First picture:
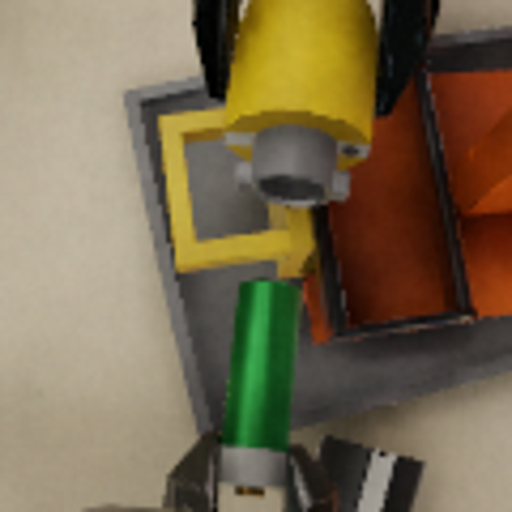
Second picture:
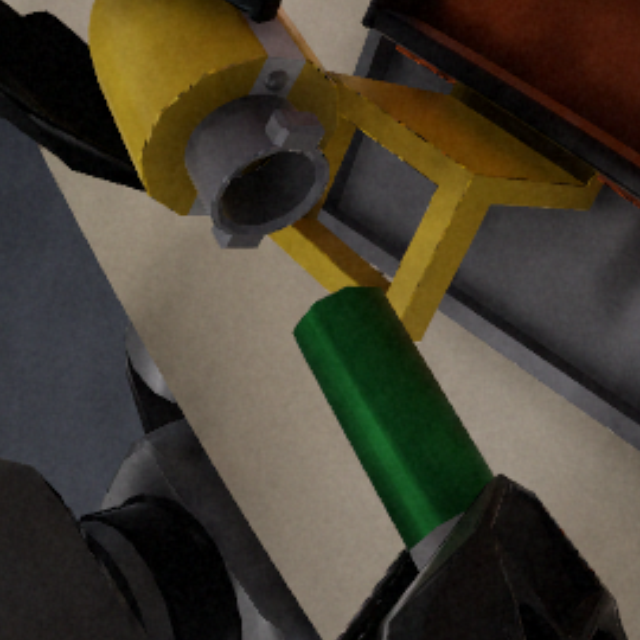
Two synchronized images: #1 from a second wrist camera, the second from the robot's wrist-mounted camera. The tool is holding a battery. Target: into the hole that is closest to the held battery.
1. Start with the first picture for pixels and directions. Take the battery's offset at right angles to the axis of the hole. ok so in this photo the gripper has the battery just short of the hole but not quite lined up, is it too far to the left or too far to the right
too far to the left
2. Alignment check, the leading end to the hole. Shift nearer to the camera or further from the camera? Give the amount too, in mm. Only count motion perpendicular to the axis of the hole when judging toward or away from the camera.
Nearer, 2.0 mm
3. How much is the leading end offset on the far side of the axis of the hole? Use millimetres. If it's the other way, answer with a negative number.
2.0
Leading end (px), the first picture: [270, 287]
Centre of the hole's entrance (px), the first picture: [290, 191]
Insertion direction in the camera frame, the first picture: [0.09, -0.97, 0.21]
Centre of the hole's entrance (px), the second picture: [271, 194]
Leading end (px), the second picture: [337, 314]
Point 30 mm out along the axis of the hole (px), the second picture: [358, 347]
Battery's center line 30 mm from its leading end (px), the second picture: [437, 491]
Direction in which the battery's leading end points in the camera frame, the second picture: [-0.46, -0.76, 0.45]
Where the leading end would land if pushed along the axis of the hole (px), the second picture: [275, 205]
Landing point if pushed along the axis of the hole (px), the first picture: [280, 193]
